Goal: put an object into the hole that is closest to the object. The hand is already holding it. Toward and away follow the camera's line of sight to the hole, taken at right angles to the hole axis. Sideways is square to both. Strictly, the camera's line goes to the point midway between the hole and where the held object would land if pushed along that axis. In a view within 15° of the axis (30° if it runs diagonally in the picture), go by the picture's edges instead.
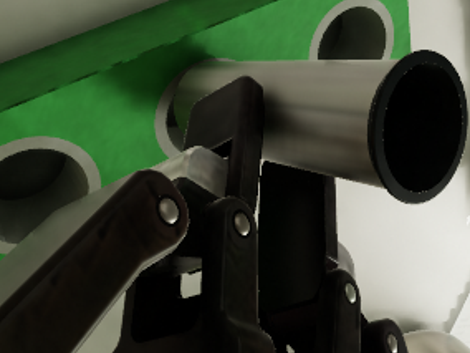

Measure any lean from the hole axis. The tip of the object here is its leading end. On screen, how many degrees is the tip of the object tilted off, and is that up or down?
18°, down
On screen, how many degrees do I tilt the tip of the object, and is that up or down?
18°, up
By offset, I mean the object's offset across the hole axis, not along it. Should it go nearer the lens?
No
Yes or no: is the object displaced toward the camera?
Yes
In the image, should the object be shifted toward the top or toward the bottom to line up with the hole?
Toward the bottom
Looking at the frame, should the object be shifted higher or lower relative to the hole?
Lower
